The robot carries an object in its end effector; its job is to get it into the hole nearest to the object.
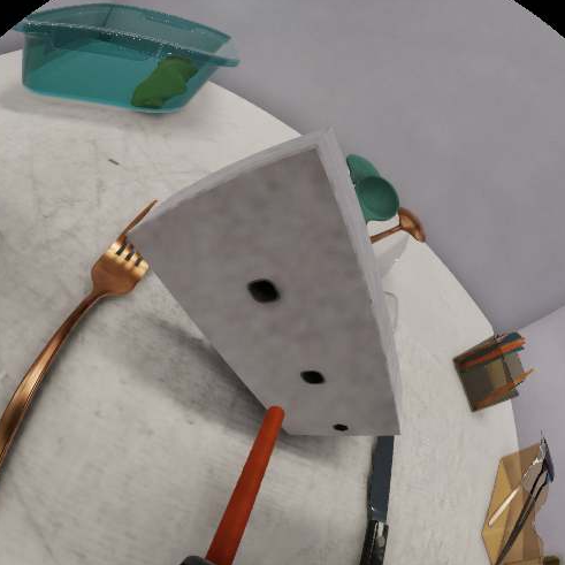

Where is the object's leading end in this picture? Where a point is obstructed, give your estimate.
[277, 409]
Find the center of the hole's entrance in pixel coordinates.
[312, 377]
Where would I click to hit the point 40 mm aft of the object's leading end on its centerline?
[228, 535]
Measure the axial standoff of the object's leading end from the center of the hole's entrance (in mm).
21 mm
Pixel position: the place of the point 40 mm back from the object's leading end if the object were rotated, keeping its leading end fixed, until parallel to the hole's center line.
[241, 539]
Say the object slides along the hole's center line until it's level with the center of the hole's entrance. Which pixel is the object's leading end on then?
[292, 356]
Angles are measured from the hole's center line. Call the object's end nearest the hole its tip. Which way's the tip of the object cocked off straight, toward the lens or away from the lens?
Away
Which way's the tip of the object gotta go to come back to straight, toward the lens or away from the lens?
Toward
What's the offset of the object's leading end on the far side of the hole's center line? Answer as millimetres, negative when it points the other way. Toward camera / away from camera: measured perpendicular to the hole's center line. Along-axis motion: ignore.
-10
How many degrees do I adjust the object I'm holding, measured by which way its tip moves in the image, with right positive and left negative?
-4.4°
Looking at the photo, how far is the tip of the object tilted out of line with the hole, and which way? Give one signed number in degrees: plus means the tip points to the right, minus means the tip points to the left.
4.4°
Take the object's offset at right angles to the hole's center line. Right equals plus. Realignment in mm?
9 mm
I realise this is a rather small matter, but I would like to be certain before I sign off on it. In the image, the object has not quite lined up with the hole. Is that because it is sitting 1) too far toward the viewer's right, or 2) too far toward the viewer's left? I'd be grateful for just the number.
2
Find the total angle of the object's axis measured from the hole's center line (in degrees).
5.8°
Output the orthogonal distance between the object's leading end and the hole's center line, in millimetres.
13 mm
